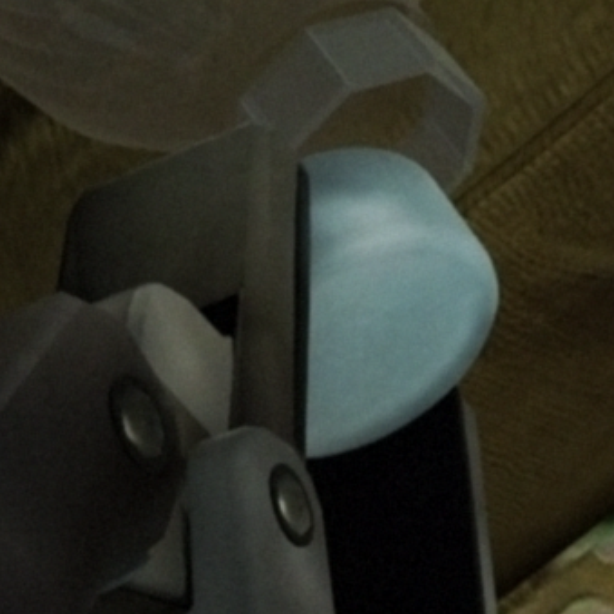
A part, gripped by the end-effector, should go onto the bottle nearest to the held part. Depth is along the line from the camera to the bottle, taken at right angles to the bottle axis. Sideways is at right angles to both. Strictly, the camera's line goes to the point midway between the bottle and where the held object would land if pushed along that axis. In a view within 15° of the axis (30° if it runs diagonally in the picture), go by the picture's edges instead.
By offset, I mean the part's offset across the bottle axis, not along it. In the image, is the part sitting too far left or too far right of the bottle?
Left

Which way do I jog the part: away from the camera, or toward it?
toward
